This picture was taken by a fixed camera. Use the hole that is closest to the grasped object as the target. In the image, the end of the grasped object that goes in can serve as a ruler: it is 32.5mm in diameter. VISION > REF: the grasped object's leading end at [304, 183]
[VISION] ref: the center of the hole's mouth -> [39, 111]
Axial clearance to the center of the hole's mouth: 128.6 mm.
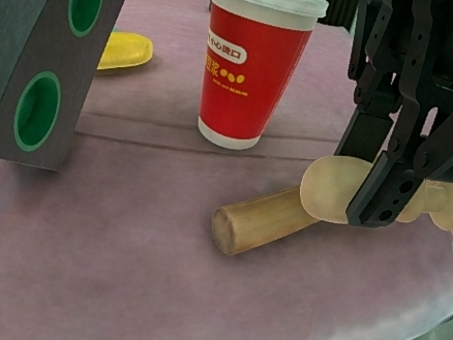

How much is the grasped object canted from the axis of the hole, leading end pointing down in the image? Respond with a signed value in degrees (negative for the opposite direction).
0.2
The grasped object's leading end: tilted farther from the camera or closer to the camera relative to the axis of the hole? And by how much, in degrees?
Farther, 0.3°
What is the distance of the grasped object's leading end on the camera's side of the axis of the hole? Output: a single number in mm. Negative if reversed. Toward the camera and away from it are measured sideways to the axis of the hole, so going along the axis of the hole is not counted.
-14.2
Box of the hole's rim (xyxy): [17, 76, 57, 146]
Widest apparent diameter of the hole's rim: 72 px
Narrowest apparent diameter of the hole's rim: 35 px
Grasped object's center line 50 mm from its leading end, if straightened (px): [385, 195]
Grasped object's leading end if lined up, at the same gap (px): [316, 186]
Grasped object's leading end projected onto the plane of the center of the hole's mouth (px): [52, 115]
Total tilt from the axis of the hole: 0.3°
